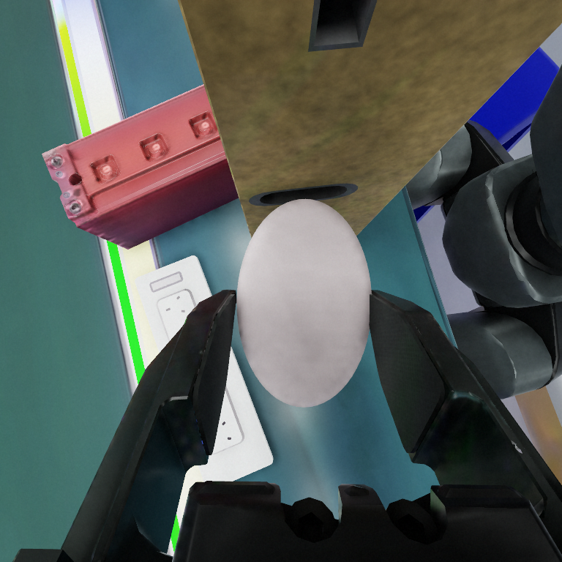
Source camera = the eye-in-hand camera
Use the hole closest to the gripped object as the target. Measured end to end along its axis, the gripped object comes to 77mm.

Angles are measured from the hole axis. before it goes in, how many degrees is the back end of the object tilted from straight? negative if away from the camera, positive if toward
-2.9°
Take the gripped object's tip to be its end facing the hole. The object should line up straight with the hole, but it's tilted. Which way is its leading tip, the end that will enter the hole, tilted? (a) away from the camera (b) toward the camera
b
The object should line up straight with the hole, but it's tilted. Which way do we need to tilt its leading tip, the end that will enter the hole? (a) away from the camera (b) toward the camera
a
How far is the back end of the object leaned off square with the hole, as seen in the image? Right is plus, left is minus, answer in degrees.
-8.2°
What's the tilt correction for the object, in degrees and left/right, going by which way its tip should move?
8.2° left
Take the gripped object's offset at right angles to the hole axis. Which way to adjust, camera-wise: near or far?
Far.
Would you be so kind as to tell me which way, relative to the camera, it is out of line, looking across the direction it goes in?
Toward the camera
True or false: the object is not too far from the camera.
True
